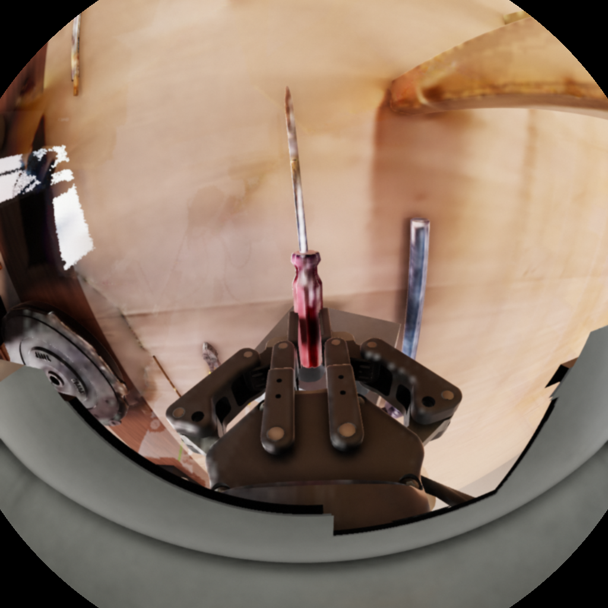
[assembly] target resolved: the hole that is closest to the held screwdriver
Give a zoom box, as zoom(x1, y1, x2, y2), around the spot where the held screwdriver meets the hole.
zoom(230, 270, 380, 420)
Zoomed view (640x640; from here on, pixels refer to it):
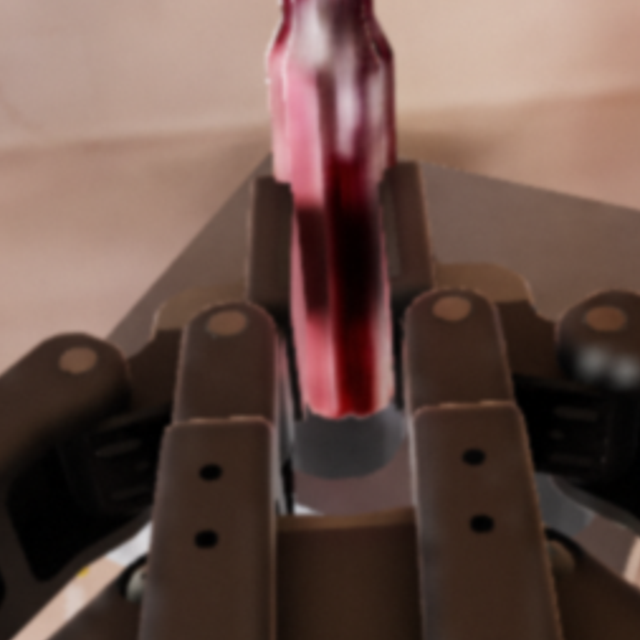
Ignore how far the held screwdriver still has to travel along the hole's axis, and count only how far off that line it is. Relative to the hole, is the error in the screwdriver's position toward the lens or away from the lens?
Away from the lens
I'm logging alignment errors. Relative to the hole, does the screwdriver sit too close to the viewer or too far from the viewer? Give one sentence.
It sits too far from the viewer.
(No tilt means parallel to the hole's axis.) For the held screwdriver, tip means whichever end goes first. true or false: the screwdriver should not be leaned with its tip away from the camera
false
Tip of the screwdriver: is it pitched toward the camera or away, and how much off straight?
Toward, 11.0°
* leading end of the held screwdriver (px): (348, 396)
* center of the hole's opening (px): (340, 430)
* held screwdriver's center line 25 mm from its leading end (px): (340, 275)
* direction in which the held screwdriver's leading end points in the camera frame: [0.07, 0.92, 0.39]
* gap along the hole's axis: 3.0 mm
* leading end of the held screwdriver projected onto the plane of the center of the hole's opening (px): (349, 407)
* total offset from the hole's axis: 5.6 mm
